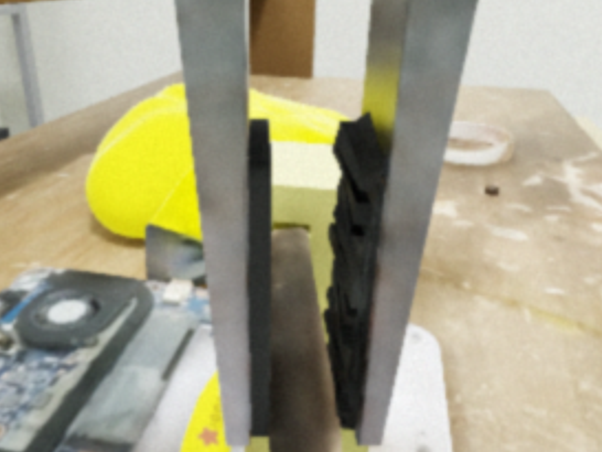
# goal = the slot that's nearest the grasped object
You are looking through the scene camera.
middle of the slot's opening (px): (288, 229)
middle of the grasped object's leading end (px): (288, 231)
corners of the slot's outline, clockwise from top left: (268, 220), (310, 225), (309, 238), (268, 234)
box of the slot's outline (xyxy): [268, 220, 310, 238]
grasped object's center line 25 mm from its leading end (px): (292, 287)
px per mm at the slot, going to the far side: 3.2
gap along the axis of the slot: 4 mm
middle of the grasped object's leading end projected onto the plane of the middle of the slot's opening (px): (291, 224)
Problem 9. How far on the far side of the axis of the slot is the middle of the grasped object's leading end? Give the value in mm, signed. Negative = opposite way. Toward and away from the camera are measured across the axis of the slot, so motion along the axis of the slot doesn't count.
-2
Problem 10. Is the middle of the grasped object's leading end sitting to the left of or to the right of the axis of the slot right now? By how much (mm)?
0 mm
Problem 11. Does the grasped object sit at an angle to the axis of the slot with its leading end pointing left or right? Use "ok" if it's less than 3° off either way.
left
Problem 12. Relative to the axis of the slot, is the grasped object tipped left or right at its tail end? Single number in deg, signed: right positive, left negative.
12
